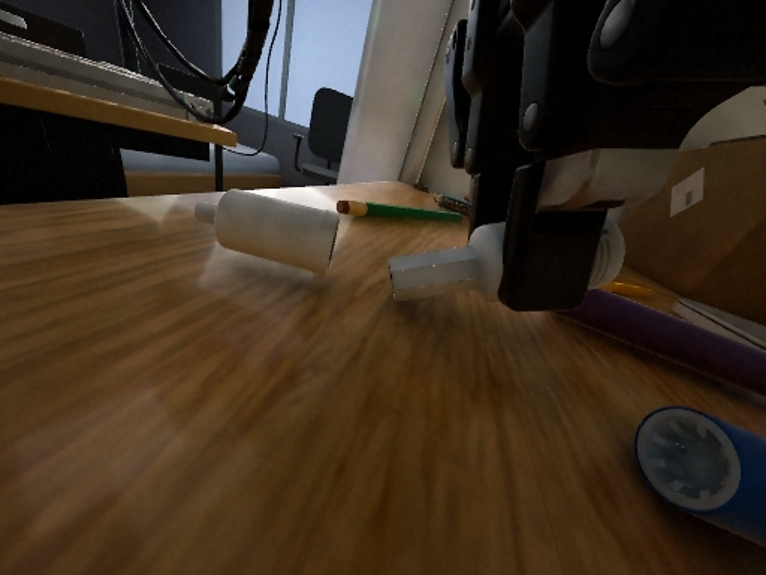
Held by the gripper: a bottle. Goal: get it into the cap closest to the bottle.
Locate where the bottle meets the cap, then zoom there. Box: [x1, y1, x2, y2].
[250, 110, 560, 420]
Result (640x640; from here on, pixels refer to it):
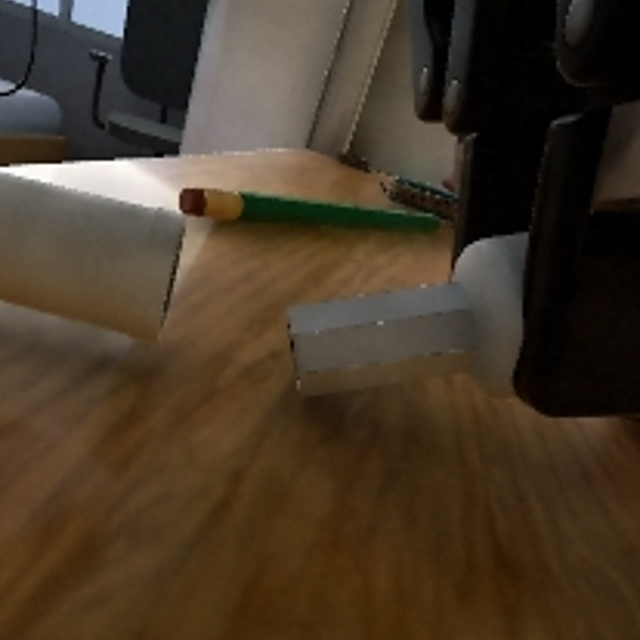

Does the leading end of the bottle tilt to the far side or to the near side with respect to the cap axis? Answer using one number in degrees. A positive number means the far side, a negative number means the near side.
9

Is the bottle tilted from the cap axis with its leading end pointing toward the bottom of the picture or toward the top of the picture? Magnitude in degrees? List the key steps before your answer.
Leading end at [292, 351]
30 mm back along its center line: [481, 322]
If it were straight, that would be at [462, 391]
The difference has a component of 70.8 px toward the top of the picture
At about 6.18 px/mm, that's 70.8 / 6.18 = 11.5 mm
Its back end leans asin(11.5 / 30) = 23° that way, so its leading end points toward the bottom of the picture
So: down, 23 deg

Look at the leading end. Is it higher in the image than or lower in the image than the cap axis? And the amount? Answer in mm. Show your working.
Leading end at [292, 351], cap at [172, 280]
Gap along the axis ≈ 20.5 mm
Pushed straight in, it lands at [163, 319]
Its miss has a component of 39.9 px toward the bottom of the picture
Scale that way ≈ 6.72 px/mm
Offset = 39.9 / 6.72 = 5.9 mm
So: lower, 5.9 mm

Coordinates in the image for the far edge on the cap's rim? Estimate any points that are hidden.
[174, 283]

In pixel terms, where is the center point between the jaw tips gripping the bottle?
[547, 373]

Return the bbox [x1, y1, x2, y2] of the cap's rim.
[159, 225, 184, 334]

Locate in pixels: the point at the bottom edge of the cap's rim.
[159, 335]

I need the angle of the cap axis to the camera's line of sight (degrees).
88 deg

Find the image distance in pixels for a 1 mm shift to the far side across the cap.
0.4
